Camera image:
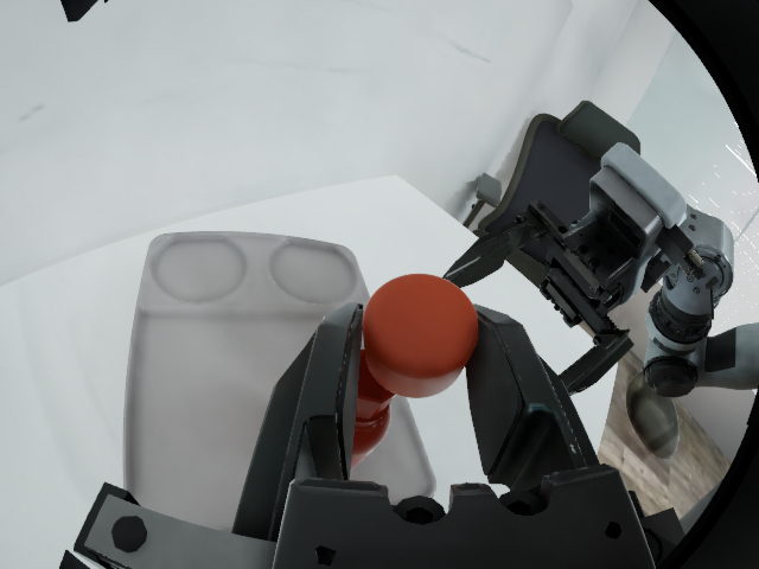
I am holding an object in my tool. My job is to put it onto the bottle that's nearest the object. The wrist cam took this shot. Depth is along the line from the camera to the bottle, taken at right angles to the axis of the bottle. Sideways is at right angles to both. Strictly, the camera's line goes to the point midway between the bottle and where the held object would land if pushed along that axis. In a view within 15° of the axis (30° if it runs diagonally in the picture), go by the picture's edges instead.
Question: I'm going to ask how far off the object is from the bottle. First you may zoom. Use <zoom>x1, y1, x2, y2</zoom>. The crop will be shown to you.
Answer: <zoom>230, 210, 510, 490</zoom>
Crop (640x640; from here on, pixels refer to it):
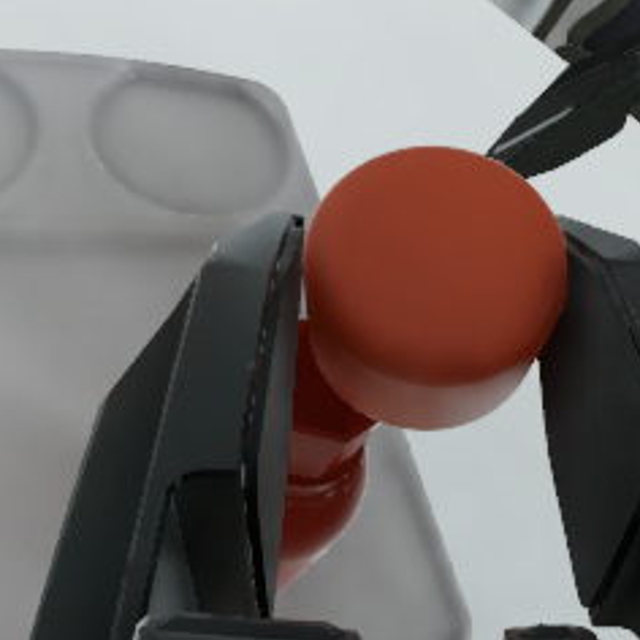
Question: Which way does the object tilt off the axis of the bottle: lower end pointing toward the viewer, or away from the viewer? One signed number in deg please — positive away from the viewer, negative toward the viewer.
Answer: 21
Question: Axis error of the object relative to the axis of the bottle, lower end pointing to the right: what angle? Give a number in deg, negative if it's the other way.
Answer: 11
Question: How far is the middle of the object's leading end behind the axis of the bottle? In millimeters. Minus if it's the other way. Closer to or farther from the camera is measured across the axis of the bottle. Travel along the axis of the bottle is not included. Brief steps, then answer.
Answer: Lower end at (424, 321), bottle at (324, 377)
Gap along the axis ≈ 35.9 mm
Pushed straight on, it lands at (330, 441)
Its miss has a component of 48.2 px toward the viewer
Scale that way ≈ 4.81 px/mm
Offset = 48.2 / 4.81 = 10.0 mm
So: -10.0
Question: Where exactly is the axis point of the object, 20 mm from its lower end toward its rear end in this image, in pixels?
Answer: (439, 247)
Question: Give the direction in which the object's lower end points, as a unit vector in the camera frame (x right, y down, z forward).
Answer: [0.00, 0.57, 0.82]
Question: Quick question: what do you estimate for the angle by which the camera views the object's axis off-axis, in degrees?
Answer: 25 degrees
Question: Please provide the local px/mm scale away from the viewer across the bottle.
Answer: 4.6
